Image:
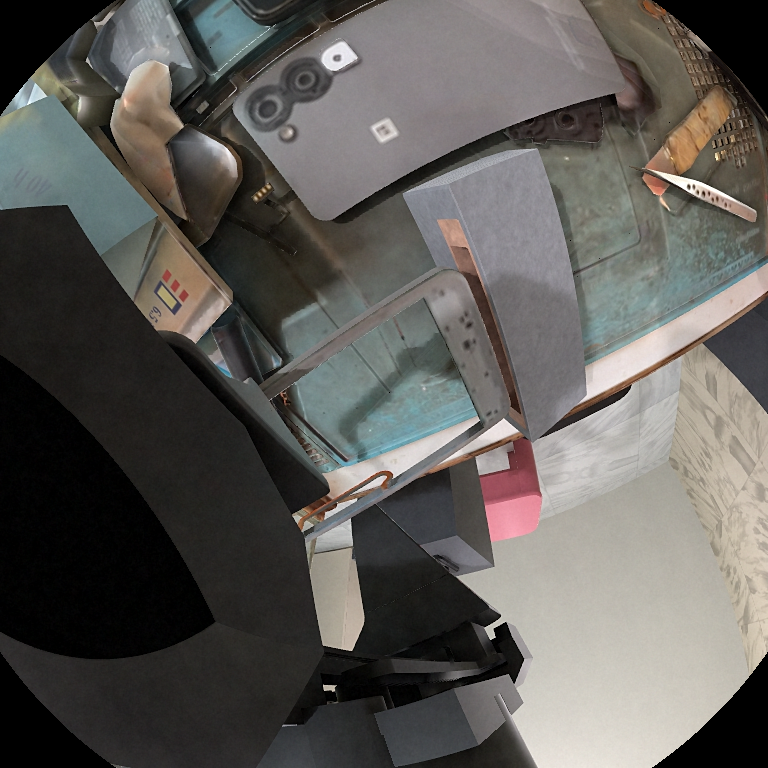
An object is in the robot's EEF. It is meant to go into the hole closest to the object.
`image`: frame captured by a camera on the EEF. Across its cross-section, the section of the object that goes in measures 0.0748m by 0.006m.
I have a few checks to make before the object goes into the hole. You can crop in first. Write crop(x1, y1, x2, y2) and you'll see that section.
crop(280, 160, 660, 540)
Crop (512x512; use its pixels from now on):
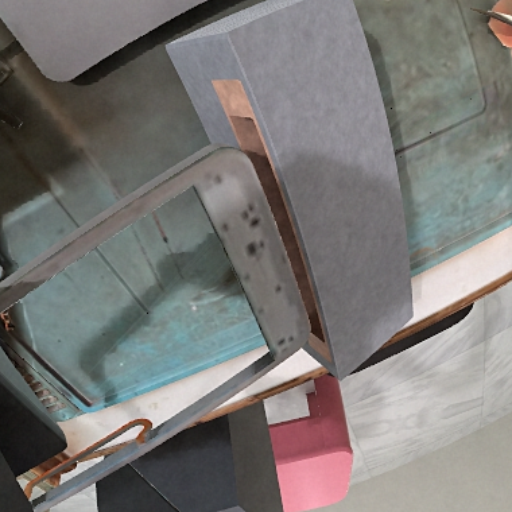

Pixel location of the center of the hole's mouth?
[287, 244]

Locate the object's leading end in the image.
[282, 250]

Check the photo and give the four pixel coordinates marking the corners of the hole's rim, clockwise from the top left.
[228, 114], [252, 118], [325, 344], [306, 328]

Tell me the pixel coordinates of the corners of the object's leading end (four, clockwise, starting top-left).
[233, 142], [246, 146], [313, 332], [303, 322]

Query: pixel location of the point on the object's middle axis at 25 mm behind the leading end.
[210, 299]

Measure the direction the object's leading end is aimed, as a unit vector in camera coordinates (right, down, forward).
[0.83, -0.56, -0.02]

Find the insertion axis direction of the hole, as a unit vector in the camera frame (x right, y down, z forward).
[0.83, -0.56, 0.05]

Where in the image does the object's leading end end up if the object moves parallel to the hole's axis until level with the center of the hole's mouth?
[288, 245]

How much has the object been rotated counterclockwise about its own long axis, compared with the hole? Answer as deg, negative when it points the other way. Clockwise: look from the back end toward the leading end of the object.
-1

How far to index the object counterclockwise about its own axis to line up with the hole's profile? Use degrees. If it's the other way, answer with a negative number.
1

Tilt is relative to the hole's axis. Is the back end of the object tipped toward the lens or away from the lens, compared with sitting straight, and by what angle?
Away from the lens, 4°
